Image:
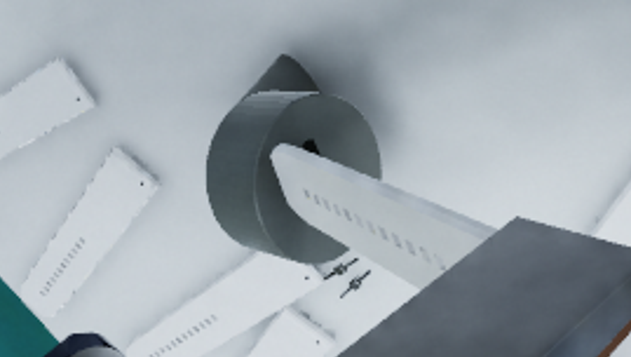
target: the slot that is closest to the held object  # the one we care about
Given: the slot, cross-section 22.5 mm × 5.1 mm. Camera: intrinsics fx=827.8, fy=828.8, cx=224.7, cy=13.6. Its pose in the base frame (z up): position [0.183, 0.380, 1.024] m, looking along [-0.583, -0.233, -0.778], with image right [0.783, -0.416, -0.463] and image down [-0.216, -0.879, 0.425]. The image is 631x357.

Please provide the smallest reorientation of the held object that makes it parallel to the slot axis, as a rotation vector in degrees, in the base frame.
[0, 14, -1]

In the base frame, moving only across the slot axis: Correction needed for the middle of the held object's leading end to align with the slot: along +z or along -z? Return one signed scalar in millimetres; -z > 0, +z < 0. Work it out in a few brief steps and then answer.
Move toward the bottom of the picture ≈ -0.7 mm, along [-0.23, -0.75, 0.62]
Move to the far side ≈ 14.6 mm, along [0.26, -0.66, -0.70]
z: -0.7 × 0.62 + 14.6 × -0.7 = -10.7 mm
=> 10.7

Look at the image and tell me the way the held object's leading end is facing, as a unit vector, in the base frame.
[-0.83, -0.01, -0.56]

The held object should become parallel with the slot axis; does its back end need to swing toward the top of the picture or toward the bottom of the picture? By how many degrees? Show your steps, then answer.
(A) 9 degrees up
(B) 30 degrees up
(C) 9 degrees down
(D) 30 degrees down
Leading end at (280, 174)
50 mm back along its center line: (395, 233)
If it were straight, that would be at (438, 200)
The difference has a component of 38.9 px toward the bottom of the picture
At about 5.21 px/mm, that's 38.9 / 5.21 = 7.5 mm
Its back end leans asin(7.5 / 50) = 9° that way, so its leading end points toward the top of the picture
=> A

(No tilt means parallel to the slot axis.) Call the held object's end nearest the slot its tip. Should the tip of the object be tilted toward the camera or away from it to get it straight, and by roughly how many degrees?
Toward the camera, 11°

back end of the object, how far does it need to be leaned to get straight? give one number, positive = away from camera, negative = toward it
+11°

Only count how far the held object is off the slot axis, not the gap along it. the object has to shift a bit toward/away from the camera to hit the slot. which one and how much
away, 14.6 mm

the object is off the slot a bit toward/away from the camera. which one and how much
toward, 14.6 mm

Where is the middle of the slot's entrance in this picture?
(322, 178)

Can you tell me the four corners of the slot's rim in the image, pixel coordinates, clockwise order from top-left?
(298, 147), (311, 136), (345, 208), (332, 219)

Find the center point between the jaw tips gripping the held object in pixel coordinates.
(605, 347)

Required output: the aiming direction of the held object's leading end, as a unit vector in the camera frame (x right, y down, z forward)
[-0.38, -0.05, 0.92]

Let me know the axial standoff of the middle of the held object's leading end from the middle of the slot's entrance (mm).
0.8
